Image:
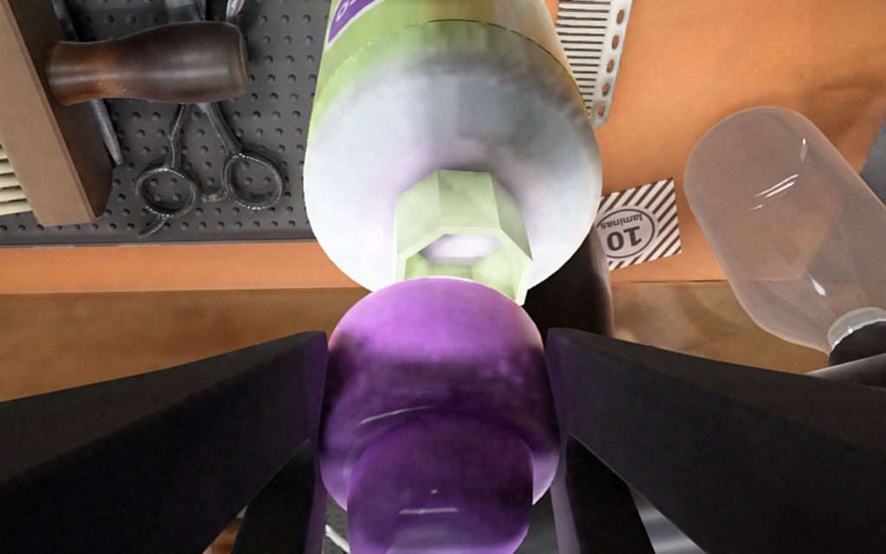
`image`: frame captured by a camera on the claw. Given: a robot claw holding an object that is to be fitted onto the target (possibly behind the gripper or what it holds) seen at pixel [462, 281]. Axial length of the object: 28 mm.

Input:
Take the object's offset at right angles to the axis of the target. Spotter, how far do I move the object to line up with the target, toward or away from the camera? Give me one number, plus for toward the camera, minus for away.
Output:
-6 mm
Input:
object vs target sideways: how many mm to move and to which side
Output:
5 mm, right
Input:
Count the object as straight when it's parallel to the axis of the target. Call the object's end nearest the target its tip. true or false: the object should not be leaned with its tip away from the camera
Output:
true
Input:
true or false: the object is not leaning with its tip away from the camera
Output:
false
